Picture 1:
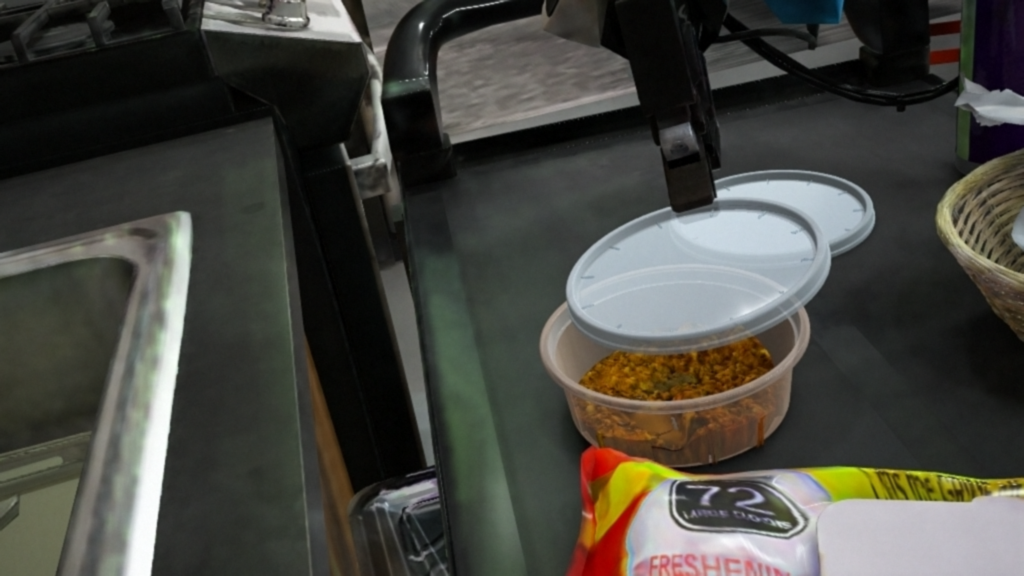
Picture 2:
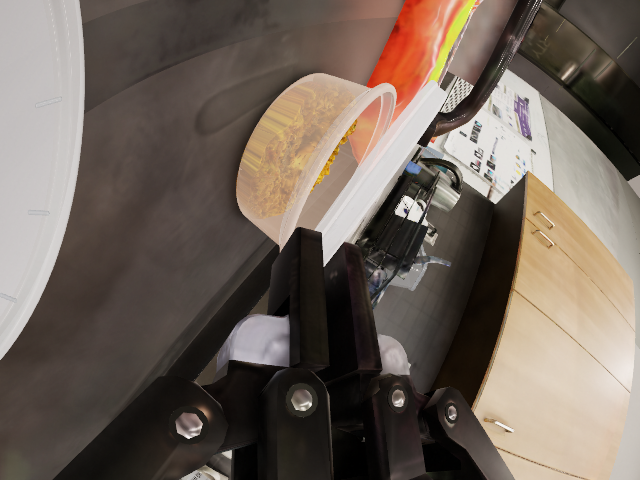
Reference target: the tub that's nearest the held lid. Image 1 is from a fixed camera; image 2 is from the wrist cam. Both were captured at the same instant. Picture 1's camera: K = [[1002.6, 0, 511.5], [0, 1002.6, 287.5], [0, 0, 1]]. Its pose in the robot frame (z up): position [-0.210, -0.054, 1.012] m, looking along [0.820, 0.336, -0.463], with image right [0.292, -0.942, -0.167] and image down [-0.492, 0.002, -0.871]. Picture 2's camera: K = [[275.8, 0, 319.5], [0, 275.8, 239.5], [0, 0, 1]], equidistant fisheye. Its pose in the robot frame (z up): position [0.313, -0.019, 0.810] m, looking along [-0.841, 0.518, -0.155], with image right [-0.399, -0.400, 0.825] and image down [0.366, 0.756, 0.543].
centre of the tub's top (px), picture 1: [670, 325]
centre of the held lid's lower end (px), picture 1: [694, 275]
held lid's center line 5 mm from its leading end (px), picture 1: [692, 266]
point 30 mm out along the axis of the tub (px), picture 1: [663, 266]
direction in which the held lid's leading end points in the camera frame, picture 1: [0.29, 0.83, 0.47]
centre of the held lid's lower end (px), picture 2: [357, 188]
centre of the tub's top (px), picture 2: [347, 180]
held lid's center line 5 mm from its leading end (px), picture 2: [365, 194]
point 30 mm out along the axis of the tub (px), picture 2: [392, 208]
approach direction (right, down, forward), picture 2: [-0.83, -0.54, 0.15]
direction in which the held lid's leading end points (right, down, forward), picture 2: [-0.80, -0.60, 0.04]
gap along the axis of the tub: 10.9 mm
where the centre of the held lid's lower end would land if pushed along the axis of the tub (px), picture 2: [337, 176]
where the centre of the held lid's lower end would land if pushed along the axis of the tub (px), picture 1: [696, 296]
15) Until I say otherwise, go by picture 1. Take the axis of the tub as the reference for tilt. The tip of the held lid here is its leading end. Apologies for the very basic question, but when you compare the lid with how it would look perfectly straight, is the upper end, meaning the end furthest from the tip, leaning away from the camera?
No
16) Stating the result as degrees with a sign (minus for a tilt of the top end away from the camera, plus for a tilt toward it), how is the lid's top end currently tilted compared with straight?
+2°
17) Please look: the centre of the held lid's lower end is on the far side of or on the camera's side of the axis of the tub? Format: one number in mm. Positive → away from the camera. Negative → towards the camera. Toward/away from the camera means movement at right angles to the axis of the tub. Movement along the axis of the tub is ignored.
24.2
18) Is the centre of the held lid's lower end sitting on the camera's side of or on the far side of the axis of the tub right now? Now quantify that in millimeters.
24.2 mm to the far side
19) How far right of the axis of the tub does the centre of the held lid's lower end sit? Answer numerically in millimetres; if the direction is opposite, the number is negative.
12.9
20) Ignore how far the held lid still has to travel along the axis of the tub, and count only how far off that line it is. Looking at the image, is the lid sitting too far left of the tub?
No
